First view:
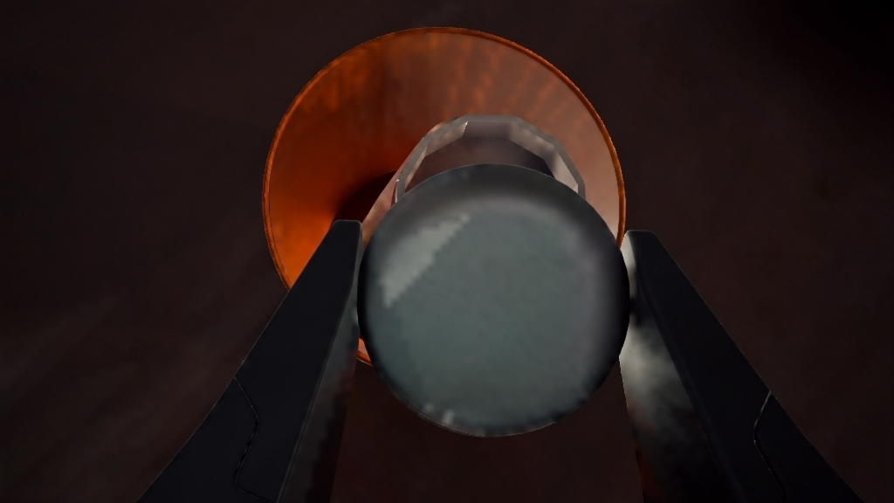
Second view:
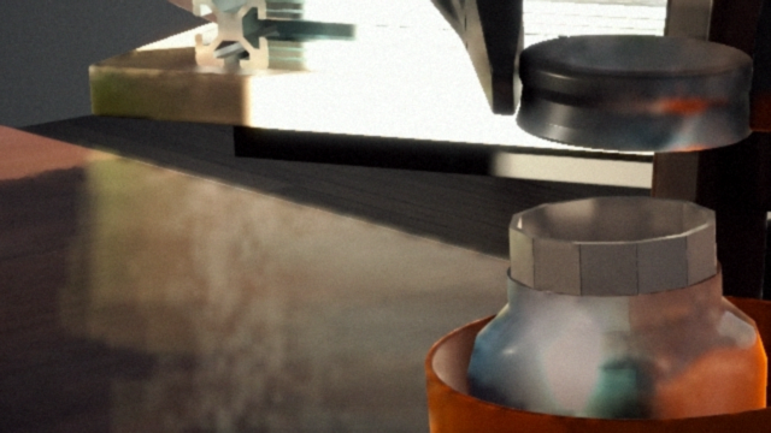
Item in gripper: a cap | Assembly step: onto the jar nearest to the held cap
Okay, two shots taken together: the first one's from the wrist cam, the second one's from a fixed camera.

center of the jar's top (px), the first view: (492, 206)
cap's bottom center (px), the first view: (487, 306)
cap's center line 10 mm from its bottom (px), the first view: (493, 296)
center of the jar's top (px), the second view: (612, 219)
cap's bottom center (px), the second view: (633, 125)
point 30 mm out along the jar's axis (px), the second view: (607, 47)
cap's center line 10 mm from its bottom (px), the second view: (635, 70)
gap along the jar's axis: 12.3 mm
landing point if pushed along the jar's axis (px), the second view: (635, 193)
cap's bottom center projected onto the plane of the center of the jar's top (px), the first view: (477, 314)
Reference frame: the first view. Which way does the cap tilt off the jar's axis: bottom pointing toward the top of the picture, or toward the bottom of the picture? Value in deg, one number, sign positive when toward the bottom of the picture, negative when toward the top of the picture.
1
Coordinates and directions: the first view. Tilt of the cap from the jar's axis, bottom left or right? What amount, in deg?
right, 4°
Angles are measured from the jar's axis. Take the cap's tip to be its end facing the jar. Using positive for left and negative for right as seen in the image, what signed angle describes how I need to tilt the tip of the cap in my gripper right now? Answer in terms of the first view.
4°
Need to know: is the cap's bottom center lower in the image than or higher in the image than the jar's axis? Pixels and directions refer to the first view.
lower
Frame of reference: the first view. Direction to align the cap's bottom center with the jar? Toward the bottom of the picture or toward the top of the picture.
up
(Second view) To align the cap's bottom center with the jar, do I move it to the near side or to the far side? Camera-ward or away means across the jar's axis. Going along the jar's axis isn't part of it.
near side
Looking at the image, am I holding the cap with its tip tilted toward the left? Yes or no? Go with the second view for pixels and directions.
Yes
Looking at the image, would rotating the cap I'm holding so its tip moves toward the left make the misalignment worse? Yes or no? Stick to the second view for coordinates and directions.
Yes
